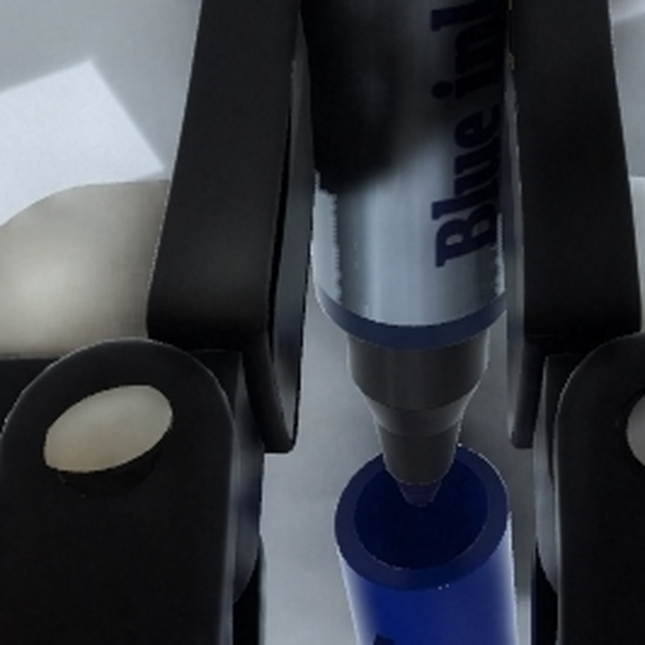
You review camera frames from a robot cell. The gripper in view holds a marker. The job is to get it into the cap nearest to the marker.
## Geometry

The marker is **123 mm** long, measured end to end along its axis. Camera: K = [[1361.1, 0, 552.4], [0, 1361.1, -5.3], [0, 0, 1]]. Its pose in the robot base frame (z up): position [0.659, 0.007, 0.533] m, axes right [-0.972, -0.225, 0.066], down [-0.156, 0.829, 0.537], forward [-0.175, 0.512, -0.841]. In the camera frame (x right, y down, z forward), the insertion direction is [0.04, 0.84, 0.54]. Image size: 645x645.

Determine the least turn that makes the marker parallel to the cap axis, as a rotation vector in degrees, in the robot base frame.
[0, 0, 5]

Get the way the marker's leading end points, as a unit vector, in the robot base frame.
[-0.18, 0.98, 0.01]

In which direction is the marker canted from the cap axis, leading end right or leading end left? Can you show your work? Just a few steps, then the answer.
Leading end at (419, 502)
50 mm back along its center line: (415, 104)
If it were straight, that would be at (365, 109)
The difference has a component of 50.5 px right
At about 12.36 px/mm, that's 50.5 / 12.36 = 4.1 mm
Its rear end leans asin(4.1 / 50) = 5° that way, so its leading end points left
Final answer: Left
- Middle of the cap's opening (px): (421, 509)
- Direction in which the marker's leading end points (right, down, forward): [-0.05, 0.85, 0.53]
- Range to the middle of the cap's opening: 14.8 cm
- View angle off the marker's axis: 38°
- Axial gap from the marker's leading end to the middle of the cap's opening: 1.0 mm
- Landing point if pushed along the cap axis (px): (420, 508)
